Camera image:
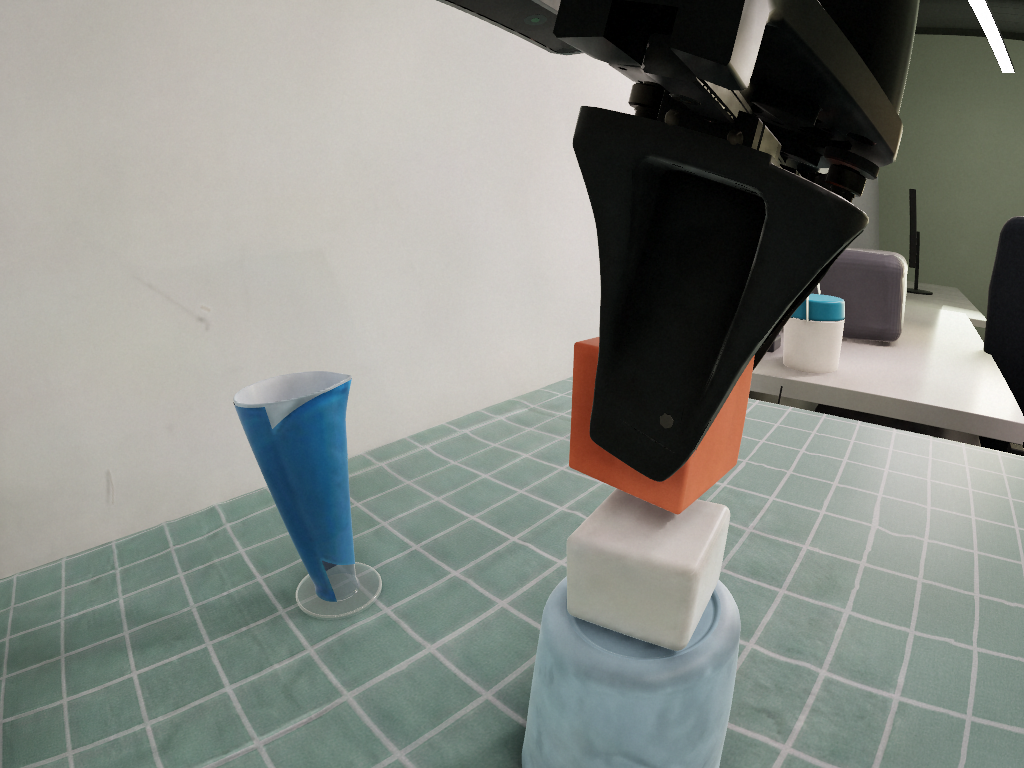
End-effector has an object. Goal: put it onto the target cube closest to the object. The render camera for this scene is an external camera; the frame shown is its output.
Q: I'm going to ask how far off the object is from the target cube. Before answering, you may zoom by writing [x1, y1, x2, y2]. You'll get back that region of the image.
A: [500, 350, 780, 630]
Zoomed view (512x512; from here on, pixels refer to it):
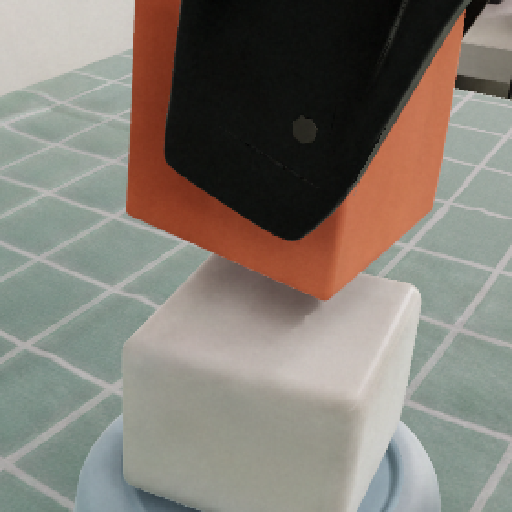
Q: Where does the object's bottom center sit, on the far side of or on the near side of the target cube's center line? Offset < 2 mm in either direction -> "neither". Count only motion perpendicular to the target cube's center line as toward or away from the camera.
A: far side
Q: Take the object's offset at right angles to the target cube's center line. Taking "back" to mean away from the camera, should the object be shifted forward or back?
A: forward
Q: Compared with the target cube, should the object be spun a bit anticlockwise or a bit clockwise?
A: anticlockwise
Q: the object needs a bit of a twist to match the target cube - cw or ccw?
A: ccw
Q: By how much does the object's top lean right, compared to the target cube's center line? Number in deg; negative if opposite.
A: 4
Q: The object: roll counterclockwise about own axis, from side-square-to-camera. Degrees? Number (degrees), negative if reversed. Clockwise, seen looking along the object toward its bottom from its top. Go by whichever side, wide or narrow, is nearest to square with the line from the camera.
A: -29
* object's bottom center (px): x=285, y=214
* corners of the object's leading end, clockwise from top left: x=122, y=215, x=253, y=147, x=433, y=211, x=326, y=305
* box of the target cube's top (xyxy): [118, 237, 423, 409]
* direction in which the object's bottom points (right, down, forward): [0.00, 0.95, 0.32]
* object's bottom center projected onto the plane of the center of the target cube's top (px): x=282, y=253
